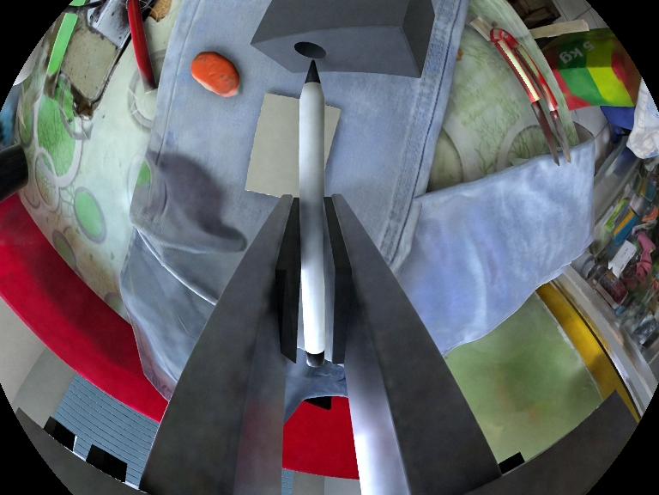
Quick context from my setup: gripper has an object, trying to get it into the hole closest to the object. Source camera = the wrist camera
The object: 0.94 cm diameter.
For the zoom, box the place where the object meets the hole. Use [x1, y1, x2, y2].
[260, 0, 380, 120]
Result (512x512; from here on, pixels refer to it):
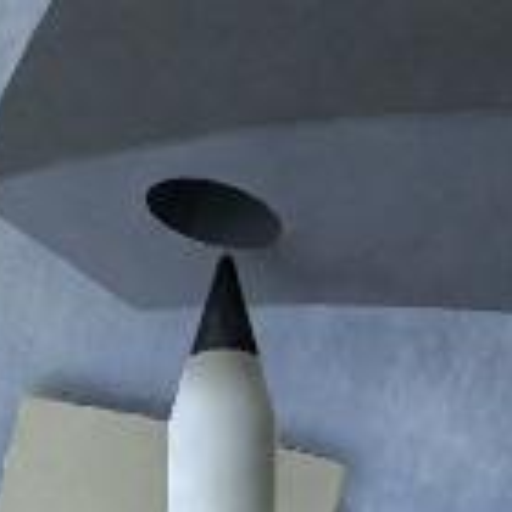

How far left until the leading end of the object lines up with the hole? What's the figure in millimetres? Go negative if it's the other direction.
+2.3

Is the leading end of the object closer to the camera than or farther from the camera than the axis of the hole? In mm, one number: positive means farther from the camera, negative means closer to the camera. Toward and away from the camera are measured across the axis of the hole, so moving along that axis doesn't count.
+3.6

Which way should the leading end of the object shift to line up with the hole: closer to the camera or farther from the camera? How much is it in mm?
3.6 mm closer

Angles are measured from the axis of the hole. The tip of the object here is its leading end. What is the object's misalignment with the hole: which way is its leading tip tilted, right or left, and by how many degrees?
Left, 16 degrees

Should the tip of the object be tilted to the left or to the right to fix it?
The tip should be tilted to the right.

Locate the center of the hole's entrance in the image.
[213, 214]

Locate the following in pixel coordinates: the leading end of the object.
[226, 251]

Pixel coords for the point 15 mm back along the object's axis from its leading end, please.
[223, 392]

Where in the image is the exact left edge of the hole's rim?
[144, 195]

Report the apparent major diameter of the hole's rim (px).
140

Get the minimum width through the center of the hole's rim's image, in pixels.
62

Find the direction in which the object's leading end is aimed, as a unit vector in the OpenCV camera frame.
[0.00, -0.96, -0.28]

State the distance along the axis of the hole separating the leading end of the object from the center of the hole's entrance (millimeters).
1.6

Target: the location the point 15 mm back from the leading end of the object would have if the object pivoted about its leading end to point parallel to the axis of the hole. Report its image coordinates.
[177, 386]

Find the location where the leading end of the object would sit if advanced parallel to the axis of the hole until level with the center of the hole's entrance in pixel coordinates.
[231, 238]
